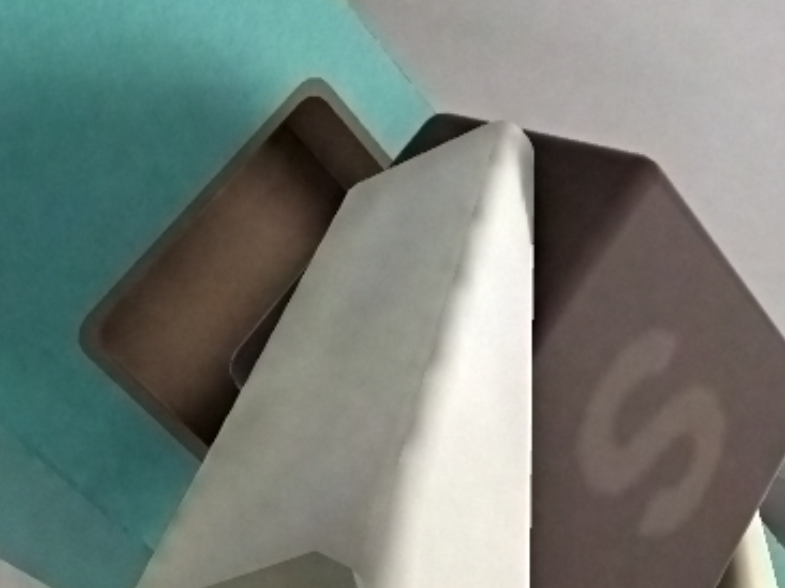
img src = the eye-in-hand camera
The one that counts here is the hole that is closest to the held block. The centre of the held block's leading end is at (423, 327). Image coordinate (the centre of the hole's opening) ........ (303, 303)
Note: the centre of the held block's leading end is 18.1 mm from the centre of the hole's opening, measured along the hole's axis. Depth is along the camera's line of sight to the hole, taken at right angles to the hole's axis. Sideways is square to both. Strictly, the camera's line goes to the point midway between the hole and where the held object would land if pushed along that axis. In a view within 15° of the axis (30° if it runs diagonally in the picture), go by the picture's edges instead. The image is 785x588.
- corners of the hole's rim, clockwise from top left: (314, 86), (475, 278), (292, 526), (88, 333)
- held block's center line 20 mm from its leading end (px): (552, 392)
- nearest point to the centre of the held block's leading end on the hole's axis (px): (390, 350)
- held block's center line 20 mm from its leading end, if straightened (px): (553, 390)
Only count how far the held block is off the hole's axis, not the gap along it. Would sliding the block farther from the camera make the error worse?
Yes
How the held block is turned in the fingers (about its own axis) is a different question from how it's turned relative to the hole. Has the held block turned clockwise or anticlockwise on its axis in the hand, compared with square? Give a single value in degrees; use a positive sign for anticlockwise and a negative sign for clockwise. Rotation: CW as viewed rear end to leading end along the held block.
1
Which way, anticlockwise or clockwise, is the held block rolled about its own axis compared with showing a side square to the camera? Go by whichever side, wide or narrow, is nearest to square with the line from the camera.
clockwise
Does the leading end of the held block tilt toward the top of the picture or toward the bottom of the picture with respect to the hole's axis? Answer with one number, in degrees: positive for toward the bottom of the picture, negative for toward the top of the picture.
-1
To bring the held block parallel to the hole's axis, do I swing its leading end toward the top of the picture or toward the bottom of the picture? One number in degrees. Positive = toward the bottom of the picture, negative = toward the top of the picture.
1
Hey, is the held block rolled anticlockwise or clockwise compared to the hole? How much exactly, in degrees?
0°
